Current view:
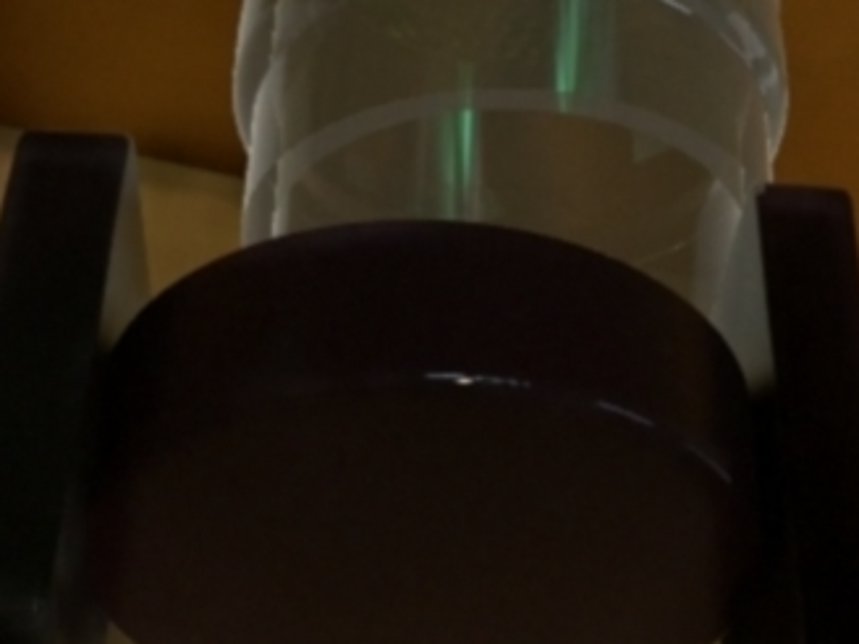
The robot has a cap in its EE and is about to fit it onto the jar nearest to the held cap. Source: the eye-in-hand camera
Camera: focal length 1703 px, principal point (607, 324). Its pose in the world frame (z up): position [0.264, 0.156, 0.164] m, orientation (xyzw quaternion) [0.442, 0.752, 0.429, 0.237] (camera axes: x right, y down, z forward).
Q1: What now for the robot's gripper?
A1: Tilt the cap's back end 7° away from the camera, pivoting on its leading end. Move the cap 5.4 mm right and 1.7 mm towards the camera. Then guide it straight on.
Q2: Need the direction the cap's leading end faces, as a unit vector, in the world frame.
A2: [0.11, 0.05, -0.99]
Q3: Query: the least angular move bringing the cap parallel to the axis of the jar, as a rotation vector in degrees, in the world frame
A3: [-3, 6, 0]
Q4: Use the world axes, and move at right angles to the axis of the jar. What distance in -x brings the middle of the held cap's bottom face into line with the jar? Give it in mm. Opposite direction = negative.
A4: 3.9
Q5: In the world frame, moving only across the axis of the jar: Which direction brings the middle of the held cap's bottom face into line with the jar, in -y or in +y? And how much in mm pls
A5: +y, 4.2 mm
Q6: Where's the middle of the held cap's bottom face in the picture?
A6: (430, 430)
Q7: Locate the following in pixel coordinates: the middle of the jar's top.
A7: (511, 257)
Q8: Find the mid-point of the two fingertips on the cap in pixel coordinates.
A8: (441, 228)
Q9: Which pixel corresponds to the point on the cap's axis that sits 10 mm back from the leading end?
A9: (426, 556)
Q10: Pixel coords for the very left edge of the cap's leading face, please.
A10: (104, 425)
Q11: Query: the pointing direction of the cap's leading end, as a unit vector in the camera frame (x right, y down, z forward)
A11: [-0.03, -0.78, 0.62]
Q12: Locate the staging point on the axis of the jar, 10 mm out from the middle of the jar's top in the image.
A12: (510, 377)
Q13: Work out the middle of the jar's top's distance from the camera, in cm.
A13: 12.3 cm
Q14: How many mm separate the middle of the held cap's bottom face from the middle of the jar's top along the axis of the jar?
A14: 13.3 mm
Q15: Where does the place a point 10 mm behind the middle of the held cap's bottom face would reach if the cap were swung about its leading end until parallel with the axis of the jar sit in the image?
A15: (426, 564)
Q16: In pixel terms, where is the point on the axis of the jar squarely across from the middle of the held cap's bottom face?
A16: (510, 419)
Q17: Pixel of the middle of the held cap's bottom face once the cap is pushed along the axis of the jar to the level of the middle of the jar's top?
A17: (436, 268)
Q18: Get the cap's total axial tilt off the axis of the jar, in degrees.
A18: 7°
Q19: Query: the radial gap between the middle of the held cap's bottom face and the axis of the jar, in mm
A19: 5.7 mm
